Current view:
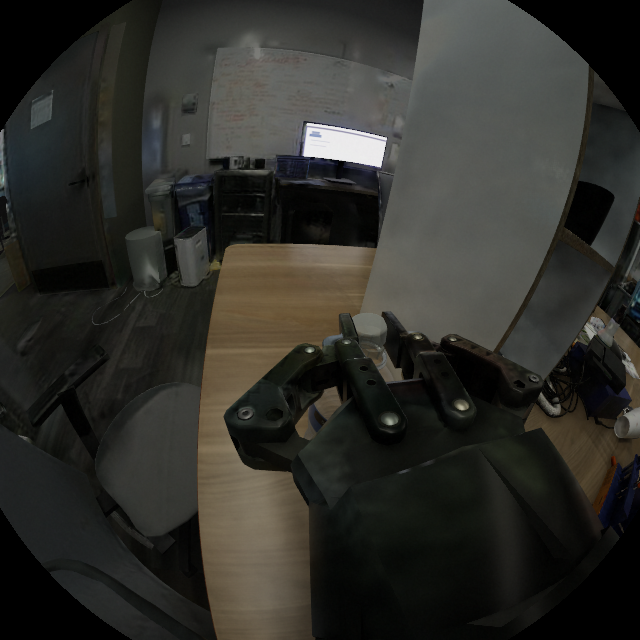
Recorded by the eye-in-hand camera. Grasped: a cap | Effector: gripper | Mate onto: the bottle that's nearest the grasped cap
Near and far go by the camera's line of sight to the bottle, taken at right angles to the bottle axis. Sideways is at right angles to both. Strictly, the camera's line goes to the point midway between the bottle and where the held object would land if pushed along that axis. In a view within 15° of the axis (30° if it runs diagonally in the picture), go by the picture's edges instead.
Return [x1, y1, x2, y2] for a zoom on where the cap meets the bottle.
[330, 290, 430, 390]
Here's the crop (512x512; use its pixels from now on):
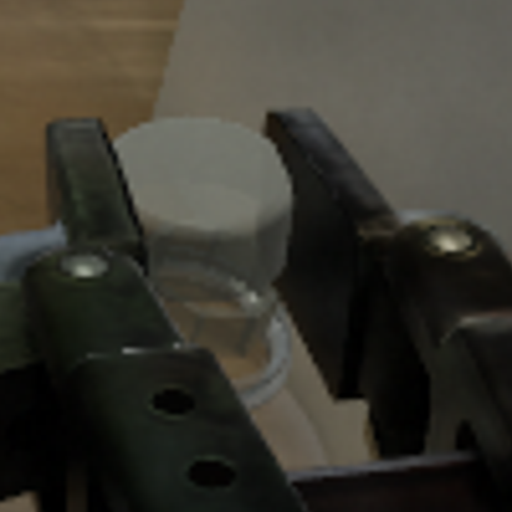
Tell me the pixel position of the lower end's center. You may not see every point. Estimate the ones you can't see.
[191, 239]
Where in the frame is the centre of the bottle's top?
[212, 266]
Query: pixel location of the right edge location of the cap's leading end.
[287, 257]
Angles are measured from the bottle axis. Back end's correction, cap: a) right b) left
a
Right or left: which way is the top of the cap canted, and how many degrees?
Left, 10 degrees
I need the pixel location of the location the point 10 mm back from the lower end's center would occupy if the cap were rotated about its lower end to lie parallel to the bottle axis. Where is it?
[211, 178]
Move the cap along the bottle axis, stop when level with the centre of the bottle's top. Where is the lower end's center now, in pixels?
[183, 262]
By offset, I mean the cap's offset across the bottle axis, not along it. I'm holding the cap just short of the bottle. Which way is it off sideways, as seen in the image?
Left.
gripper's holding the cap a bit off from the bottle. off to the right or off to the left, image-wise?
to the left
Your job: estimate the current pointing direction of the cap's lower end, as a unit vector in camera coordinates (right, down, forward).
[0.04, 0.82, 0.57]
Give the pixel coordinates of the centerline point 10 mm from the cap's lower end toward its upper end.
[196, 176]
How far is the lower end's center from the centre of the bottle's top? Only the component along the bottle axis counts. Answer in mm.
4 mm
